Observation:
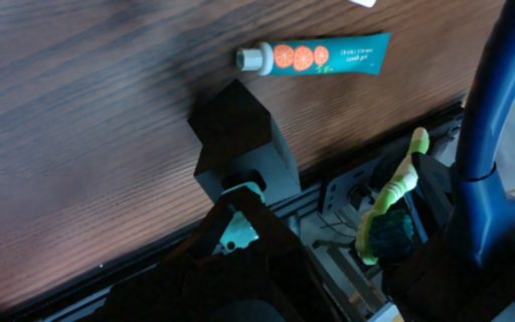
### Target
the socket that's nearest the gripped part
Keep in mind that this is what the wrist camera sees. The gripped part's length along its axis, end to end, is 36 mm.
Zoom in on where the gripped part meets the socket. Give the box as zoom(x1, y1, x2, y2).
zoom(170, 130, 290, 250)
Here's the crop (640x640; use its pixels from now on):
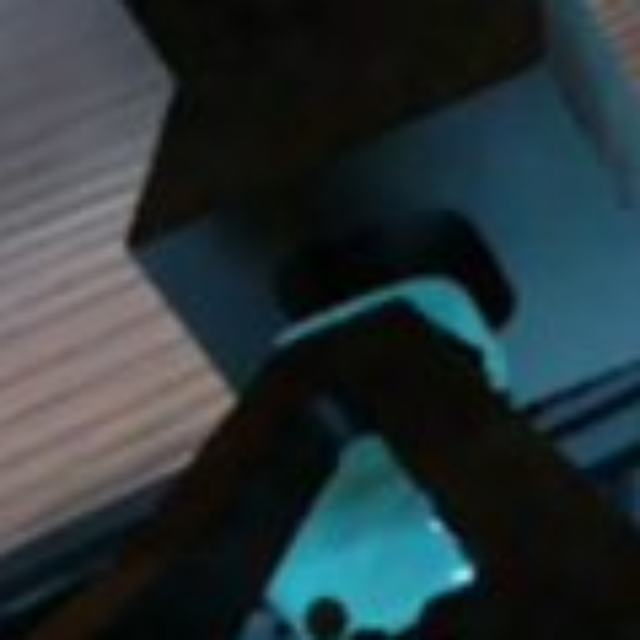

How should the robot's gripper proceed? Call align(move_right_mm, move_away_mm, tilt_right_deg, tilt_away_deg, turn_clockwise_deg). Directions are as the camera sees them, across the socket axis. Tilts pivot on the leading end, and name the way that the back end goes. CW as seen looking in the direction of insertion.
align(0.2, -4.7, -1, 0, 0)

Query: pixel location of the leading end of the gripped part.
(392, 344)

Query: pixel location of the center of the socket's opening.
(397, 298)

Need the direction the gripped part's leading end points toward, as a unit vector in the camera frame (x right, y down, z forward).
[0.00, -0.52, 0.86]

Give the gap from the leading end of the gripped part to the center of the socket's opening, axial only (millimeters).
2

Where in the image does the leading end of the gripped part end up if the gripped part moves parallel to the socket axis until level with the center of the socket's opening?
(392, 333)

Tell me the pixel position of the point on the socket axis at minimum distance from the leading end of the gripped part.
(396, 308)

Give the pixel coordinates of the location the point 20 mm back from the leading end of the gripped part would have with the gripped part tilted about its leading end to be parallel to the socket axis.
(382, 467)

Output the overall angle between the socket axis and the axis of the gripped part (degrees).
1
